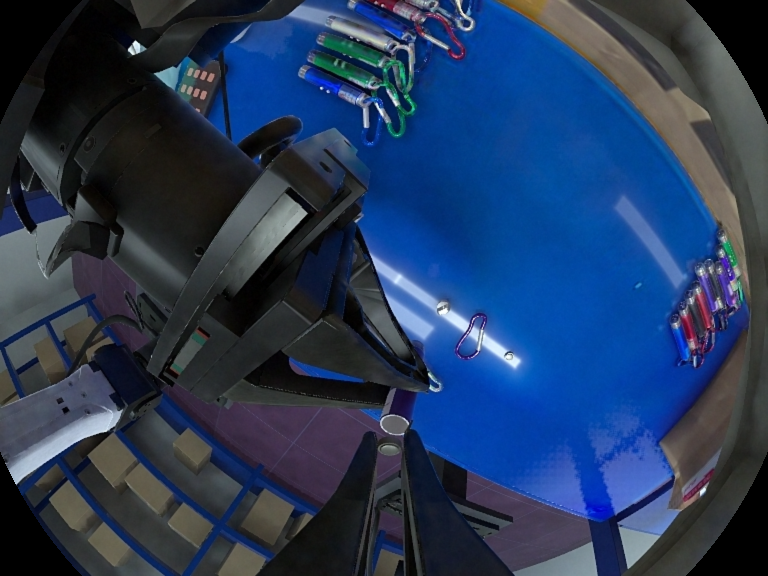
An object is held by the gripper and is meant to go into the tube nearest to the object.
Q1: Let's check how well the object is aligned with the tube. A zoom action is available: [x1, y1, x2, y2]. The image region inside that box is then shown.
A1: [330, 360, 430, 460]
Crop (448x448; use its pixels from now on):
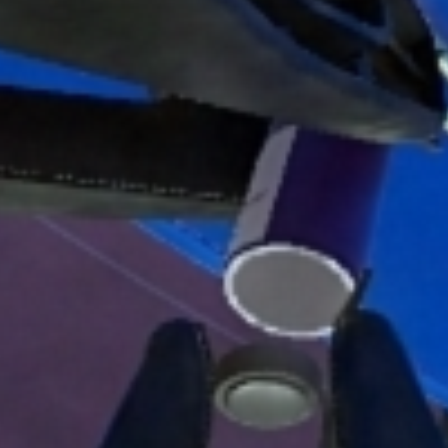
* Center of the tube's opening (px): [290, 292]
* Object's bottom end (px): [267, 371]
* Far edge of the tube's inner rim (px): [280, 328]
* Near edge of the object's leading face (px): [277, 340]
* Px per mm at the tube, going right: 11.2
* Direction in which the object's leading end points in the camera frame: [0.04, -0.38, 0.92]
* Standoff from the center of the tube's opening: 11.5 mm
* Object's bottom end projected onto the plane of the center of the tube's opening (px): [295, 275]
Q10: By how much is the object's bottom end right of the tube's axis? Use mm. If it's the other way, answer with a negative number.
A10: 0.0
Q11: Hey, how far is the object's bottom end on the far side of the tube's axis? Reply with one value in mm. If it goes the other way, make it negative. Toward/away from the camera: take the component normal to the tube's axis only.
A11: -2.3
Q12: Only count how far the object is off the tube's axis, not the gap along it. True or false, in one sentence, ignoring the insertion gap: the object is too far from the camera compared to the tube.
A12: False, it is not too far from the camera.
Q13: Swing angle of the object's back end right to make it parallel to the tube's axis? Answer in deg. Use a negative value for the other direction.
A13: -11.1
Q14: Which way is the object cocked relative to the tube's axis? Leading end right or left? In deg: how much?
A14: Left, 11.1 degrees
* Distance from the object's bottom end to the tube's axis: 2.3 mm
